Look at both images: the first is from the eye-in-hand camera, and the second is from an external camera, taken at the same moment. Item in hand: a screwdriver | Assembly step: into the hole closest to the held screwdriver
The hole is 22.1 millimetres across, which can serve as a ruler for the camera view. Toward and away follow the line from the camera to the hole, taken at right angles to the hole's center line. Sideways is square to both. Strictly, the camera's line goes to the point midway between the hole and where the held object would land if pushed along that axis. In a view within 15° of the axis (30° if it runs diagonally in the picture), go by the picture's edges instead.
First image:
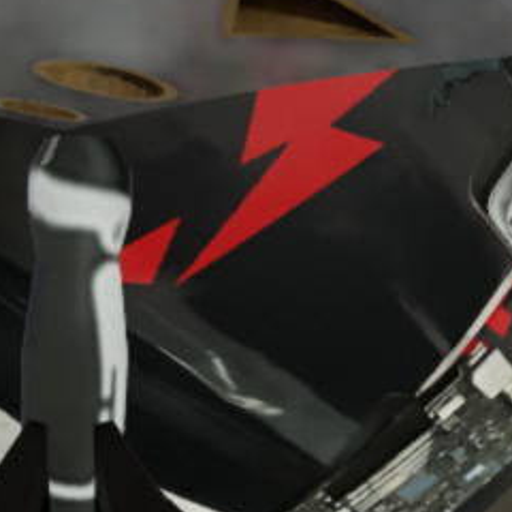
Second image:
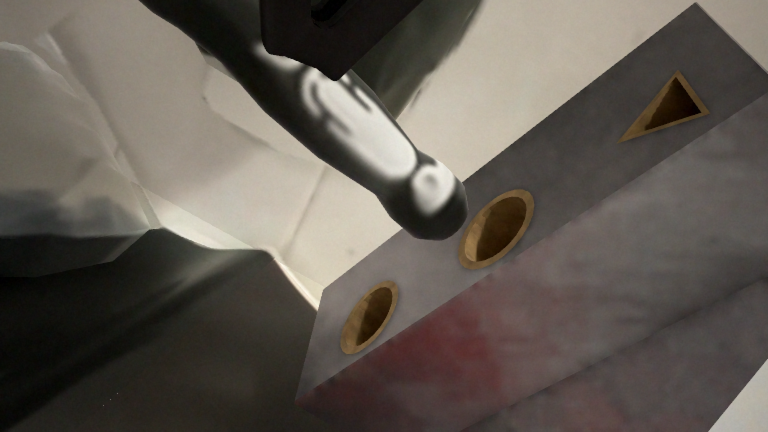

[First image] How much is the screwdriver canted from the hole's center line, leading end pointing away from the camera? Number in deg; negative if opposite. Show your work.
If it were straight, the screwdriver would be seen about 84° from end-on
It's seen about 80° from end-on
Its back end leans 84 - 80 = 4° toward the camera, so its leading end points away from the camera
Answer: 4
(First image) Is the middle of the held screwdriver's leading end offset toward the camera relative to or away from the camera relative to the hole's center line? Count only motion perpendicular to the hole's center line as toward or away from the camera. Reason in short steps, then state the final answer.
The first image: leading end at (81, 141), hole at (104, 82)
The second image: leading end at (447, 219), hole at (494, 228)
Let g be the gap along the axis, d the offset away from the first image's camera, and s the offset to the right in the first image
s ≈ -2.2 mm
In the first image it looks 12.2 mm out along the axis: 0.98 g + 0.22 d = 12.2
In the second image it looks 6.7 mm across the axis (down is positive): 0.99 d + 0.13 s = 6.7
Solving: g = 10.9 mm, d = 7.1 mm
Answer: away
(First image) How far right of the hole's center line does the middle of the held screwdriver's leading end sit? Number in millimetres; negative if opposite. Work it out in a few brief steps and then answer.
Leading end at (81, 141), hole at (104, 82)
Gap along the axis ≈ 10.9 mm
Pushed straight in, it lands at (91, 87)
Its miss has a component of 11.8 px left
Scale that way ≈ 5.26 px/mm
Offset = 11.8 / 5.26 = 2.2 mm
Answer: -2.2
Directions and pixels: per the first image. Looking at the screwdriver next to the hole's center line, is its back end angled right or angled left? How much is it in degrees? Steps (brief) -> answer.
Leading end at (81, 141)
50 mm back along its center line: (73, 394)
If it were straight, that would be at (37, 385)
The difference has a component of 36.6 px right
At about 4.92 px/mm, that's 36.6 / 4.92 = 7.4 mm
Its back end leans asin(7.4 / 50) = 9° that way, so its leading end points left
Answer: right, 9°
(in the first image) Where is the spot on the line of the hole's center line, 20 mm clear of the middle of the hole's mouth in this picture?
(84, 188)
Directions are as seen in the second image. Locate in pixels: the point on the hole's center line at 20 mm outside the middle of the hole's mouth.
(444, 184)
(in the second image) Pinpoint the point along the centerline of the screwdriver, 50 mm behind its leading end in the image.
(319, 100)
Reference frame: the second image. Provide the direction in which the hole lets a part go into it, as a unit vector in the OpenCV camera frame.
[0.73, 0.59, 0.35]
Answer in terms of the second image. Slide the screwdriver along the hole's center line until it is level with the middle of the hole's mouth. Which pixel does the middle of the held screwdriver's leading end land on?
(474, 242)
